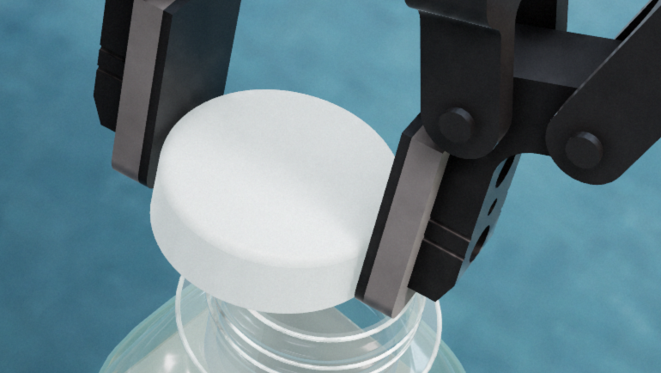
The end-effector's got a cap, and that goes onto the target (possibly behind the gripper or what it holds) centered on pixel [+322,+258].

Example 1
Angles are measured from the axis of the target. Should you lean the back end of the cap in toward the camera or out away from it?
toward
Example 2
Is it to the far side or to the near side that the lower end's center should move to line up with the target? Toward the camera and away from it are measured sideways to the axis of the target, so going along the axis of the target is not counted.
Near side
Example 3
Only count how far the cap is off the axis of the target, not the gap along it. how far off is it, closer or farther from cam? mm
farther, 4.1 mm
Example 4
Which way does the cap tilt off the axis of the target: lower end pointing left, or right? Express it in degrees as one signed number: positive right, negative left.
-1
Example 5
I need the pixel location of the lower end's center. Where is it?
(273, 221)
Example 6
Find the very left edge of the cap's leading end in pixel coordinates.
(152, 195)
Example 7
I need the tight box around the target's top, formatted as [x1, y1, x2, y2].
[220, 180, 421, 341]
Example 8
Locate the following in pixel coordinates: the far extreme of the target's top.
(337, 182)
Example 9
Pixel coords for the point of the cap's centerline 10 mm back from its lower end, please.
(282, 177)
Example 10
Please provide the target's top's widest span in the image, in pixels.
202 px
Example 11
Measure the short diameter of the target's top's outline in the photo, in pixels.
158 px
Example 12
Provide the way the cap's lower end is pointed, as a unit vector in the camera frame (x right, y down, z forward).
[-0.24, 0.73, 0.64]
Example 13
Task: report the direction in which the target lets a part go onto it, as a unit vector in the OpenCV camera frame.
[-0.21, 0.68, 0.70]
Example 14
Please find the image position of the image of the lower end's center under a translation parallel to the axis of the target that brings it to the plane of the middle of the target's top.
(272, 227)
